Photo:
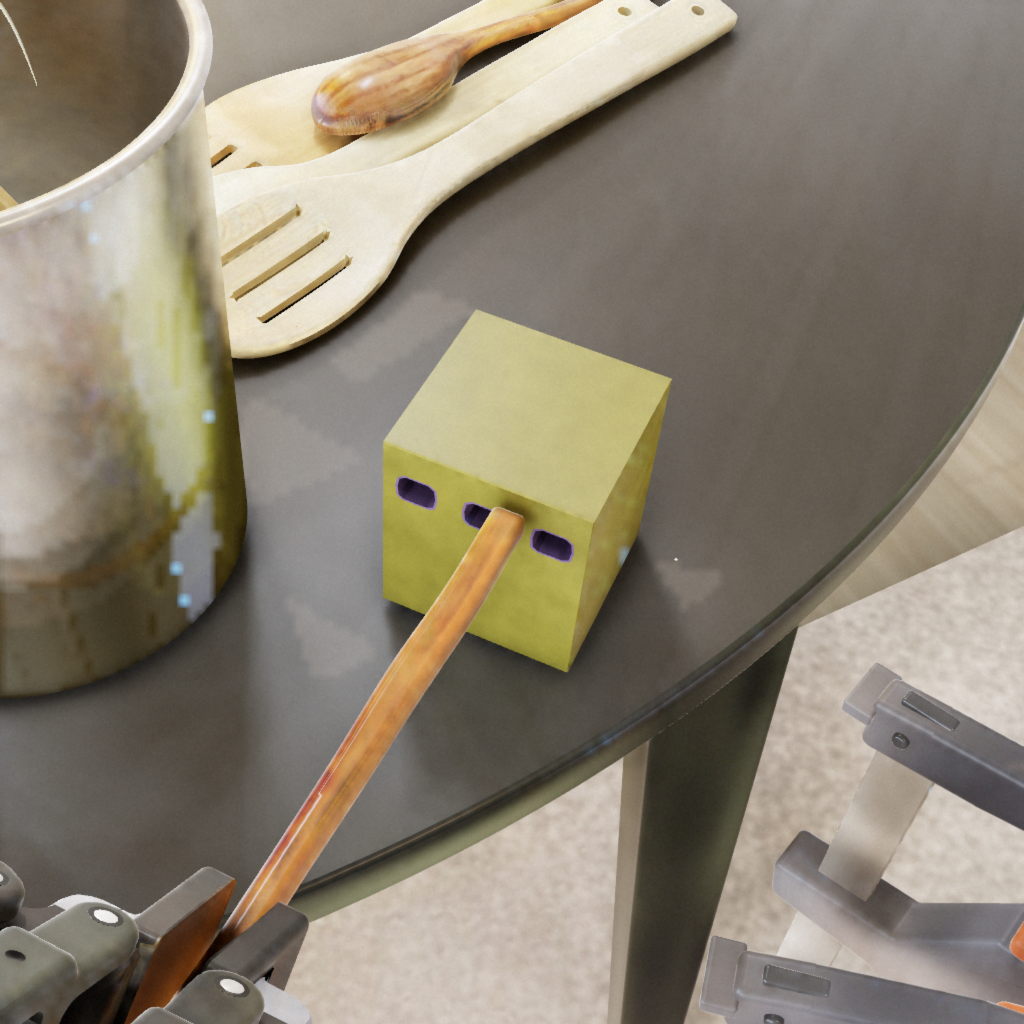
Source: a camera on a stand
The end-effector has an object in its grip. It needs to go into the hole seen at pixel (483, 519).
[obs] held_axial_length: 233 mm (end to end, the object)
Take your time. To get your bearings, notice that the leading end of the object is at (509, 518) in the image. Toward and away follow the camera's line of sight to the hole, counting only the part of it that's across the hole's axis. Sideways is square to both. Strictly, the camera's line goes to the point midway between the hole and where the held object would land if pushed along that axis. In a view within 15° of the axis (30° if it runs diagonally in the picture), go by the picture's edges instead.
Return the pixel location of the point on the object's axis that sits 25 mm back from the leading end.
(470, 582)

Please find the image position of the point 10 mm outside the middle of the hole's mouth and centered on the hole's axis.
(467, 545)

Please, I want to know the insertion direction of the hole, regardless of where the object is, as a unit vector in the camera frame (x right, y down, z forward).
[0.40, -0.68, 0.61]

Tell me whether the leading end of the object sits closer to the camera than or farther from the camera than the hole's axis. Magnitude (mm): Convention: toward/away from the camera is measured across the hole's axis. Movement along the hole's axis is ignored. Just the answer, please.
9.5 mm closer

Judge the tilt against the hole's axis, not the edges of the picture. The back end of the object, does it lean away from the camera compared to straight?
No

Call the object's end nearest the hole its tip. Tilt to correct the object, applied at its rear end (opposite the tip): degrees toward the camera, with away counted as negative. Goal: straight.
-6°

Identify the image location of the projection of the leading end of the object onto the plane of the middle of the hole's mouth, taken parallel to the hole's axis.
(513, 511)

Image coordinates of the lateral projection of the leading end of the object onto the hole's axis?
(479, 525)

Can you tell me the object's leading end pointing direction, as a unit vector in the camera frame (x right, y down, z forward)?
[0.38, -0.62, 0.69]

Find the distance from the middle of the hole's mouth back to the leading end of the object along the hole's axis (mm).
2.5

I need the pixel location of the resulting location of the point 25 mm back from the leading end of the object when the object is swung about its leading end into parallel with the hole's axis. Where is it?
(468, 588)

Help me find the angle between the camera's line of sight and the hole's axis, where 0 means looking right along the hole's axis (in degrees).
53
